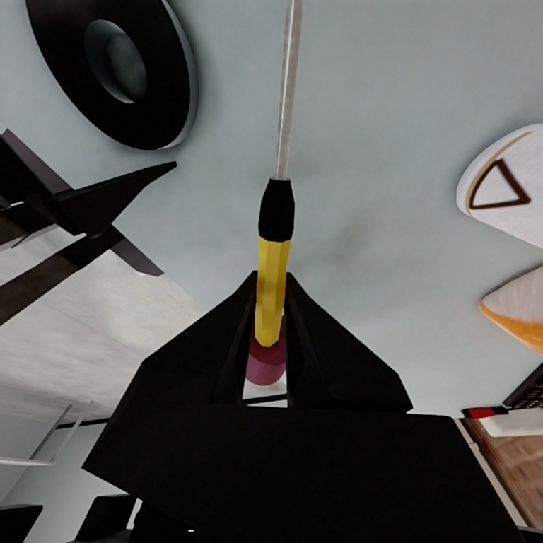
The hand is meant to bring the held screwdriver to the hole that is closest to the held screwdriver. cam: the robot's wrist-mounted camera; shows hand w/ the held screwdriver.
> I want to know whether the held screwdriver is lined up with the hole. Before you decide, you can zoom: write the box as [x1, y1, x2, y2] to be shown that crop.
[190, 290, 300, 400]
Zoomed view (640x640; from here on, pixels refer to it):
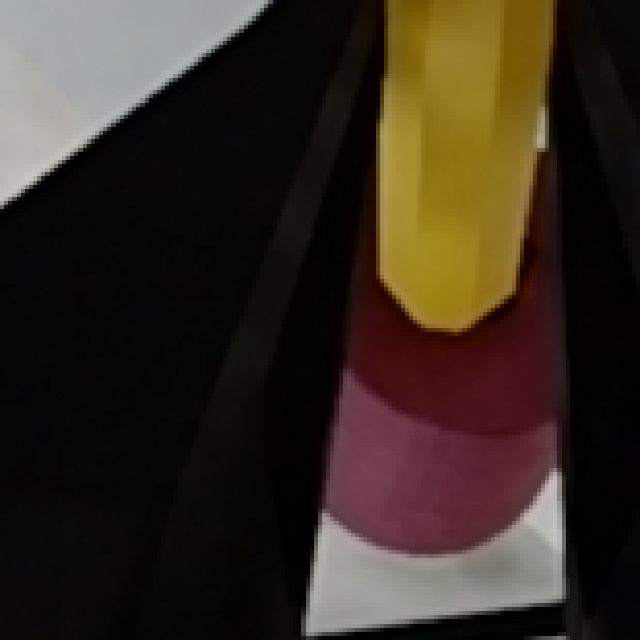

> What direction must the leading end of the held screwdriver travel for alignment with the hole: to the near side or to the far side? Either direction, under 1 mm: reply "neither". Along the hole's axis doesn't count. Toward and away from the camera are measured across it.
far side

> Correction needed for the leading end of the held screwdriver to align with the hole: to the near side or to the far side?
far side

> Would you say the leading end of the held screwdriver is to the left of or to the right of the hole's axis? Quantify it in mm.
2.0 mm left

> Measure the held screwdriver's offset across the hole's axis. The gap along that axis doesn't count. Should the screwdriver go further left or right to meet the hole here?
right

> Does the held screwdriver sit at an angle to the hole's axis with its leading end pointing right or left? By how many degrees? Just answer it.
8° right

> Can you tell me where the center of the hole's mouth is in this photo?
(473, 259)

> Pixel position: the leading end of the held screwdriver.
(447, 292)

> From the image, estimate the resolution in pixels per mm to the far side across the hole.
5.9

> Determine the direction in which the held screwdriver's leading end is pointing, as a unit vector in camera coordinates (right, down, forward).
[-0.06, 0.78, 0.62]

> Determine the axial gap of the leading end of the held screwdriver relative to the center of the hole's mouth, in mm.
1.8

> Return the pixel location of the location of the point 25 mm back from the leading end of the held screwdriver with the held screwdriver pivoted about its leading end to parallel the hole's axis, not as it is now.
(482, 190)

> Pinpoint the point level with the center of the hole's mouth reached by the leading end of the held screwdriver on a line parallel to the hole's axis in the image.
(444, 298)
